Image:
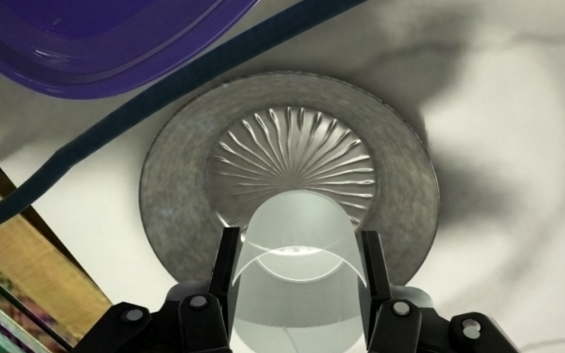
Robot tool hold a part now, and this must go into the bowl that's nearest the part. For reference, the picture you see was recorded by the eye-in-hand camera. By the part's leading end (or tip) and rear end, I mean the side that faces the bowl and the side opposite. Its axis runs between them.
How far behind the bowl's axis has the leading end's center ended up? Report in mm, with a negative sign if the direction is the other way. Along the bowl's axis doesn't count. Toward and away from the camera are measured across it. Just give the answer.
-6.7
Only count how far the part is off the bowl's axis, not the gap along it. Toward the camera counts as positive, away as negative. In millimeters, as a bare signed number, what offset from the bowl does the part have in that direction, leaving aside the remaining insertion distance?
6.7
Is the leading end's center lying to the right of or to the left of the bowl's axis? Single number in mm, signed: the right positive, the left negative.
6.3
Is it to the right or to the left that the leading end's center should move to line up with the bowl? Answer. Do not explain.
Left
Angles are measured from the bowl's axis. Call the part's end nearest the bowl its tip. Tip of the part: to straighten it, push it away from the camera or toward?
Toward
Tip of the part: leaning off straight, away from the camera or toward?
Away
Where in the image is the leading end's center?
[300, 237]
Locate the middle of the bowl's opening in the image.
[287, 217]
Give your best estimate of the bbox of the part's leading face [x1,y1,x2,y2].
[247, 188, 354, 283]
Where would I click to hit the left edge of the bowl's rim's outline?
[141, 204]
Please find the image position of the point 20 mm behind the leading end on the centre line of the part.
[299, 263]
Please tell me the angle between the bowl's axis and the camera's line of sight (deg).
33.0°
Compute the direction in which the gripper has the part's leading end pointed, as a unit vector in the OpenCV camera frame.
[0.03, -0.40, 0.92]
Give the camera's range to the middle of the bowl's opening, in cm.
25.3 cm
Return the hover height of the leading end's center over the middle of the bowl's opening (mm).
24.8 mm
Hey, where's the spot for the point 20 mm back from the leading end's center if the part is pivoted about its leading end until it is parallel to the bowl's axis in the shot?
[298, 268]
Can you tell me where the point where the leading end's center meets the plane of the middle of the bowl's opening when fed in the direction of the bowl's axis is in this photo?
[302, 205]
